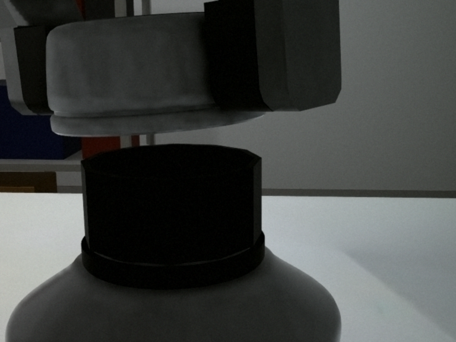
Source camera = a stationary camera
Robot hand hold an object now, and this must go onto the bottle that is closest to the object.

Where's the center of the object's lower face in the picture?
(160, 121)
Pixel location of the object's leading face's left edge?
(53, 130)
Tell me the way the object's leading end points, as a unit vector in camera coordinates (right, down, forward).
[0.07, 0.98, 0.17]
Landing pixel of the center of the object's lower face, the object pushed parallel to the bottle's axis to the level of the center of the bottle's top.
(161, 158)
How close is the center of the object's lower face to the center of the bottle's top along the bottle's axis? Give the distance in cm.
0.7 cm
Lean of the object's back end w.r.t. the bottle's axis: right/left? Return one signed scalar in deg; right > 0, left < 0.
-4
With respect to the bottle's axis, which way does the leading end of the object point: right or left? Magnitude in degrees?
Right, 4 degrees
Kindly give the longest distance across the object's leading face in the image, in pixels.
216 px
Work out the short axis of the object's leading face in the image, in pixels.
20 px
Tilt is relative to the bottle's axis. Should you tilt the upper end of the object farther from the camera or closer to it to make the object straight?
closer
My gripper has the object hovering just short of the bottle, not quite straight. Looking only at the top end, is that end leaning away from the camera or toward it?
Away from the camera.
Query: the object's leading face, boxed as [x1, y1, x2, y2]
[51, 109, 266, 137]
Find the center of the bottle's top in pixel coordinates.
(171, 158)
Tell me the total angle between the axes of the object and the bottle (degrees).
4 degrees
